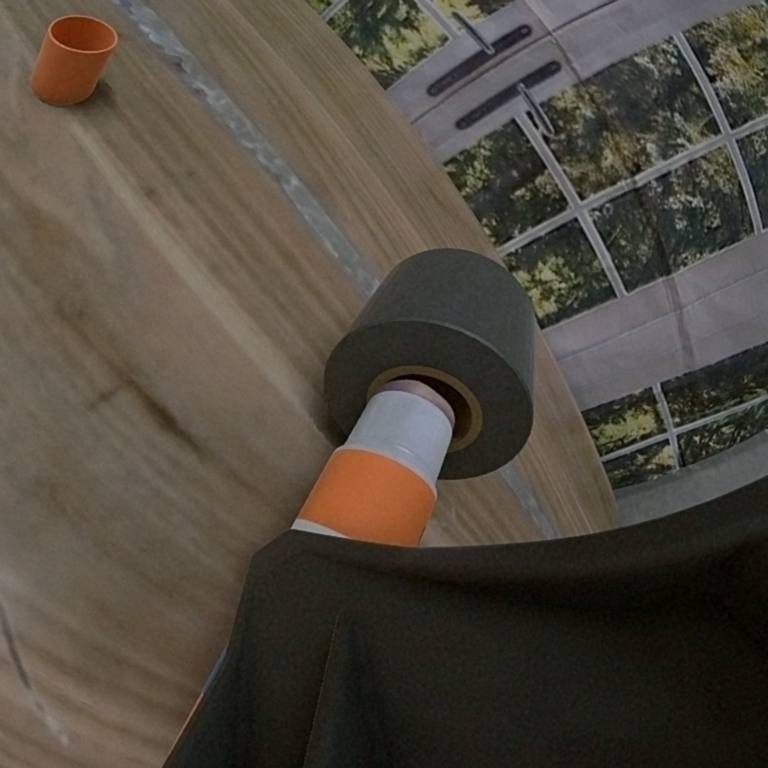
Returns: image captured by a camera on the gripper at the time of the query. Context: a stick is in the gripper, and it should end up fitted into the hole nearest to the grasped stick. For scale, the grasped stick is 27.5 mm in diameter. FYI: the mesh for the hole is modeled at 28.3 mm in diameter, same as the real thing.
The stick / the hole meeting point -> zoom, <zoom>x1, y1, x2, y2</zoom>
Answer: <zoom>240, 280, 560, 600</zoom>
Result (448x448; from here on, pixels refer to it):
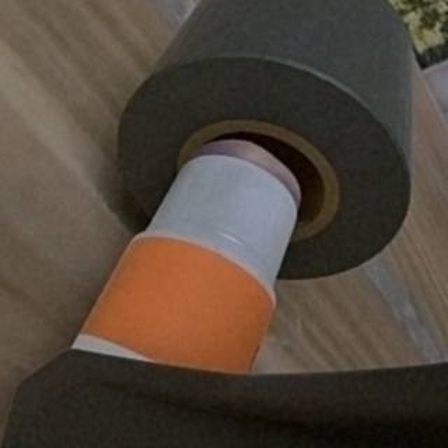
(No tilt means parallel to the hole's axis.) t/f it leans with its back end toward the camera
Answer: false
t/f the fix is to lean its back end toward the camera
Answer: true
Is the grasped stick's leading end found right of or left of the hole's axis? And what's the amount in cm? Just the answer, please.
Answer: left, 0.3 cm
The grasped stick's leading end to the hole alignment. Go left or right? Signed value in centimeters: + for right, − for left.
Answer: 0.3
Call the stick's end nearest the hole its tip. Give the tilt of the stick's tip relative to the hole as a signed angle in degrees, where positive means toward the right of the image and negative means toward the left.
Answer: +3°
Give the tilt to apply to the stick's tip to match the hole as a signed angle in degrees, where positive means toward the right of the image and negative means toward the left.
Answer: -3°
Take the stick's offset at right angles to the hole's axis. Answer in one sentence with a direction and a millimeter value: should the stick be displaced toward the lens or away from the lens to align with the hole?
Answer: It should be displaced 3 mm away from the lens.
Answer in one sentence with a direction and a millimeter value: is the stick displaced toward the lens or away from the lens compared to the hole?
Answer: It is displaced 3 mm toward the lens.
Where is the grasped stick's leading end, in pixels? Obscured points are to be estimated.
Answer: (246, 177)
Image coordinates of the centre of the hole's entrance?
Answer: (256, 187)
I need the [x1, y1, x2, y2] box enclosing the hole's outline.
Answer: [189, 131, 325, 234]
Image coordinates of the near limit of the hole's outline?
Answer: (274, 137)
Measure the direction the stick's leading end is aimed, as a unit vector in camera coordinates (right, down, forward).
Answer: [0.37, -0.70, 0.61]
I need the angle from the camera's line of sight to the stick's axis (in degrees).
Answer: 53°
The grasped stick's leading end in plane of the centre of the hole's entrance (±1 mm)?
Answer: yes
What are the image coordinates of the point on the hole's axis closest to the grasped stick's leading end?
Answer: (255, 190)
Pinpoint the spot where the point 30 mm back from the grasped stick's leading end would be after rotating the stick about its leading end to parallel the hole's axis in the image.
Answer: (198, 300)
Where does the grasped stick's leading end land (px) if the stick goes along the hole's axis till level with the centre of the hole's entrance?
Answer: (247, 173)
